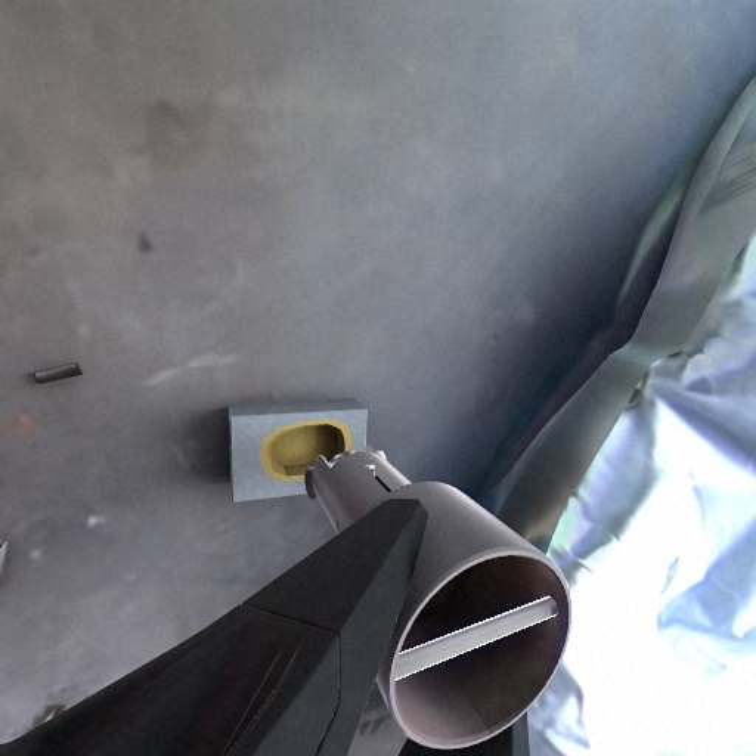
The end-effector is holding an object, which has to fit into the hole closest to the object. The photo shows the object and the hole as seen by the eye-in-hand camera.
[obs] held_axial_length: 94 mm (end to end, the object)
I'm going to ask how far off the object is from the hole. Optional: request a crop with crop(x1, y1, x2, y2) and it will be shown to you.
crop(190, 280, 620, 710)
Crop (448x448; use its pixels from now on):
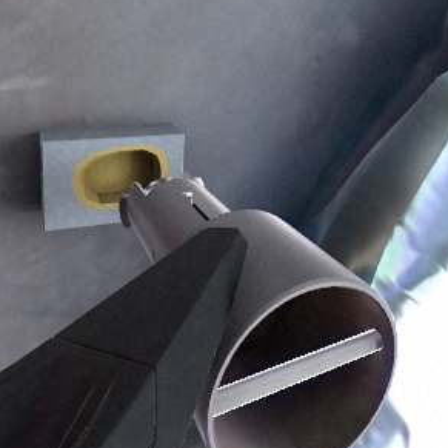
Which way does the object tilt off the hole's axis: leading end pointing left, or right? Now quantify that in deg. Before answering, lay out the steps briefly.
Leading end at (161, 199)
50 mm back along its center line: (214, 266)
If it were straight, that would be at (210, 268)
The difference has a component of 4.3 px right
At about 3.42 px/mm, that's 4.3 / 3.42 = 1.3 mm
Its rear end leans asin(1.3 / 50) = 1° that way, so its leading end points left
Answer: 1° left
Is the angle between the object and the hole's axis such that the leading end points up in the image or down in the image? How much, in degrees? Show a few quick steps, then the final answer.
Leading end at (161, 199)
50 mm back along its center line: (214, 266)
If it were straight, that would be at (210, 268)
The difference has a component of 1.7 px up in the image
At about 3.29 px/mm, that's 1.7 / 3.29 = 0.5 mm
Its rear end leans asin(0.5 / 50) = 1° that way, so its leading end points down in the image
Answer: 1° down
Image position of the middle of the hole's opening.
(122, 176)
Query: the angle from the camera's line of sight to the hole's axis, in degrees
23
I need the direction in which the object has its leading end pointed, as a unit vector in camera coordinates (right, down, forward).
[-0.36, -0.17, 0.92]
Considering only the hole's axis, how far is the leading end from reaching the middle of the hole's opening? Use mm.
28.6 mm
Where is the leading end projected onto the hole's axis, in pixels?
(136, 202)
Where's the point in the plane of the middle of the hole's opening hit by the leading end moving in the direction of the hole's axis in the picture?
(144, 174)
